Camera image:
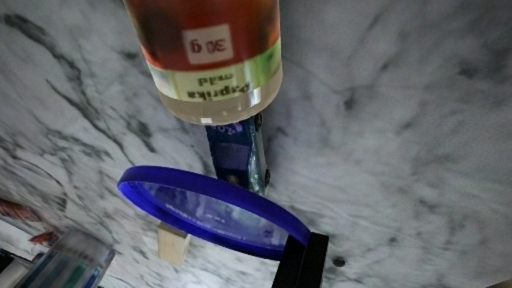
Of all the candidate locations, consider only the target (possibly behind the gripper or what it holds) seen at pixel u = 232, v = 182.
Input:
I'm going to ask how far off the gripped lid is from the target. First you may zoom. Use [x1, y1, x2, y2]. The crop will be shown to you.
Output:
[110, 8, 390, 288]
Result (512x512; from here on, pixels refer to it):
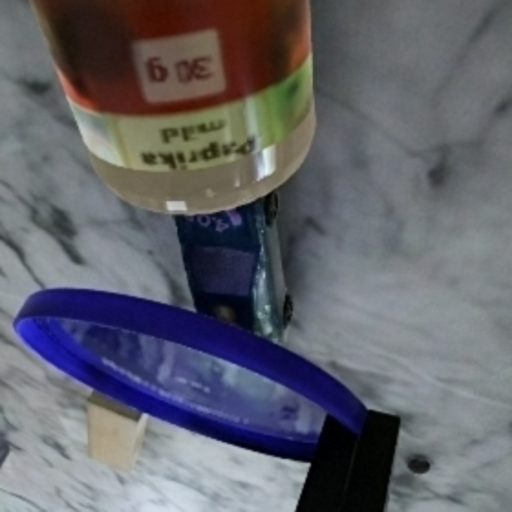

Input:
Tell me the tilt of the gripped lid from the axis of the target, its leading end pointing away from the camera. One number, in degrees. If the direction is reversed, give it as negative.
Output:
-14

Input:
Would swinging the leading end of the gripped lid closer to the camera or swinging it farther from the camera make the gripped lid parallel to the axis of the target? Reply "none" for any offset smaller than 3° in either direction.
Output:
farther

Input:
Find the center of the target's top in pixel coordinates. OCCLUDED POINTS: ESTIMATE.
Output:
(223, 318)

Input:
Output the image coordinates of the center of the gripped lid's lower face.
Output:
(198, 373)

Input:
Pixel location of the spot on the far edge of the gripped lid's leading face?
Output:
(183, 404)

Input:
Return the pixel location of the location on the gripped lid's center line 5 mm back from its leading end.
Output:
(191, 393)

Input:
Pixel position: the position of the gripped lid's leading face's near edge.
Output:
(225, 317)

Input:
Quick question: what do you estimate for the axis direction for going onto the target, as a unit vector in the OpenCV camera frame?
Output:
[0.28, -0.68, 0.68]

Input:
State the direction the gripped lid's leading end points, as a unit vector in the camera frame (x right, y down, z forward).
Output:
[0.30, -0.82, 0.49]

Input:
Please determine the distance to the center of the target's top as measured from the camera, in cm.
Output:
14.5 cm

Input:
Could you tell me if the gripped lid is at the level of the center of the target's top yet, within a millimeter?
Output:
no

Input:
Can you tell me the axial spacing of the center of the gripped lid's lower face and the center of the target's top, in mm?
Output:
18.9

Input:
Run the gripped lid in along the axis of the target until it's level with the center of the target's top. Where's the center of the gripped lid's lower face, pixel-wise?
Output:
(224, 315)

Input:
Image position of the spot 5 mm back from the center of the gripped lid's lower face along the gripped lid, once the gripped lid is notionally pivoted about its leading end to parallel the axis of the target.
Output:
(191, 391)

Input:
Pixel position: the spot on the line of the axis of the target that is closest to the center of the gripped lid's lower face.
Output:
(198, 376)
